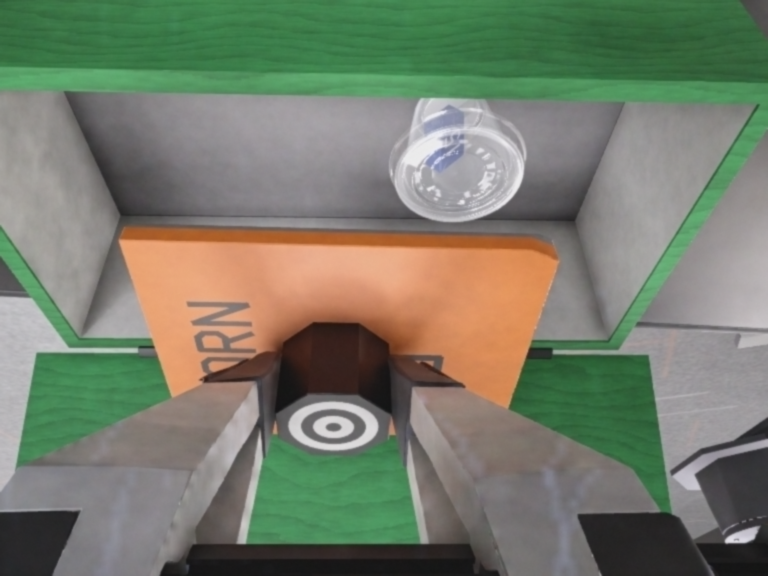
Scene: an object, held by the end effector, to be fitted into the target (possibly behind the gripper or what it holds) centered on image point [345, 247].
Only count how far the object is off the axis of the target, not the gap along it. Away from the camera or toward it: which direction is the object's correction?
Toward the camera.
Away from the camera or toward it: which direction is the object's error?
Away from the camera.
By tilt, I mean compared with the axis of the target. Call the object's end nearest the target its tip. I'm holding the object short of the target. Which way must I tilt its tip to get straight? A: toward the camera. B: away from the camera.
A
